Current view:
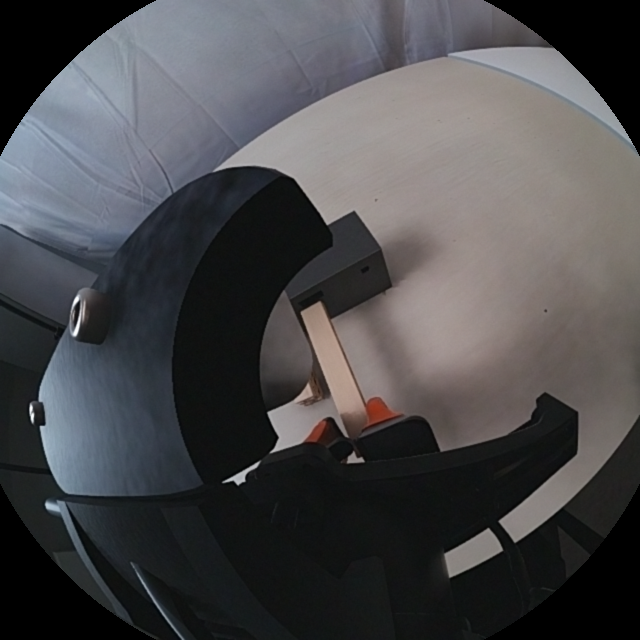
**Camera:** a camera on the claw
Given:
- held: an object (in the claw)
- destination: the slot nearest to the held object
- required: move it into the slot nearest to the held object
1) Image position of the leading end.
(312, 307)
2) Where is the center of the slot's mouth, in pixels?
(311, 299)
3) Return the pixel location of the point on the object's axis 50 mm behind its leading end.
(337, 370)
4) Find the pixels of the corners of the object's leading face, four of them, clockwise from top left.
(300, 311), (320, 300), (323, 303), (304, 314)
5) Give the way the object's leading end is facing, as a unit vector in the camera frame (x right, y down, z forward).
[-0.34, -0.84, 0.43]
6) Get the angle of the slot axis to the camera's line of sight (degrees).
59°
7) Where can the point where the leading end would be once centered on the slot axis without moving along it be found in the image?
(312, 302)
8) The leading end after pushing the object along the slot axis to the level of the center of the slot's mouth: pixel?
(310, 304)
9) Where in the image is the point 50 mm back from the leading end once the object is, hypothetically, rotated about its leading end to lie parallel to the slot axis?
(337, 370)
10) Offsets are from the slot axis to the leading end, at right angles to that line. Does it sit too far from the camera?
Yes.
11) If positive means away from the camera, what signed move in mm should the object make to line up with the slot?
-6.5 mm
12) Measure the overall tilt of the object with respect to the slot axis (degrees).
1°
